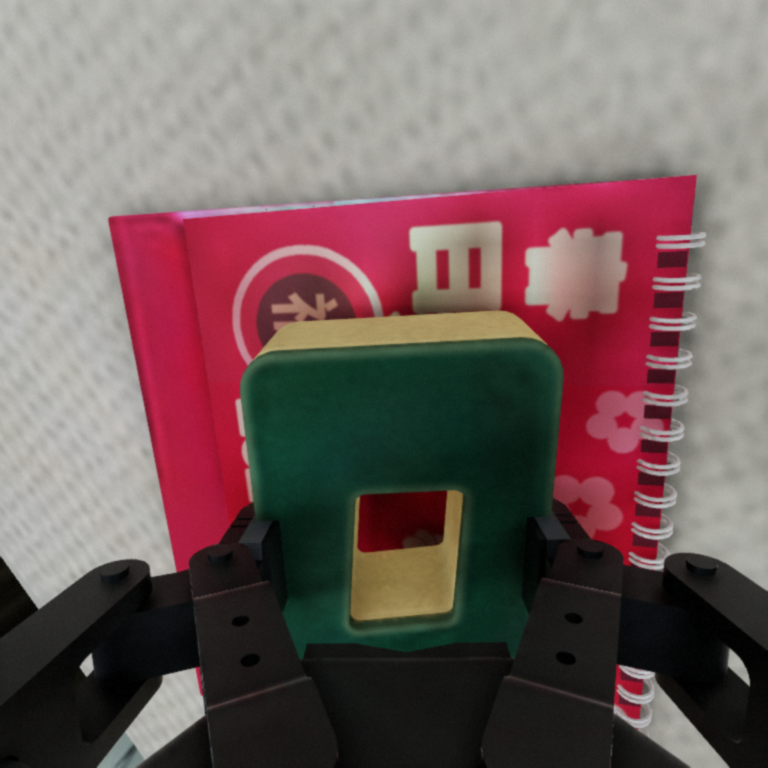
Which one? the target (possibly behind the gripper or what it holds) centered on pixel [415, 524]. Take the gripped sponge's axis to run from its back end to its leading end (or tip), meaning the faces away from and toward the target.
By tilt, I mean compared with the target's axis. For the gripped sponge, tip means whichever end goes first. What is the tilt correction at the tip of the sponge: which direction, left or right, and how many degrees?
Right, 14°
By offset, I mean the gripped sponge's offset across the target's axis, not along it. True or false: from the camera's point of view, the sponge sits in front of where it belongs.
True
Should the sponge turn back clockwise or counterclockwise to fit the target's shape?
counterclockwise
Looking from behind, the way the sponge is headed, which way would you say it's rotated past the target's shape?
Clockwise.
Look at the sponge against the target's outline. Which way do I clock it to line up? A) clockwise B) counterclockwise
B
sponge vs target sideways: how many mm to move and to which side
6.9 mm, right
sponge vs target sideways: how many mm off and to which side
6.9 mm, left
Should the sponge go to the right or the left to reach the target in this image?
The right
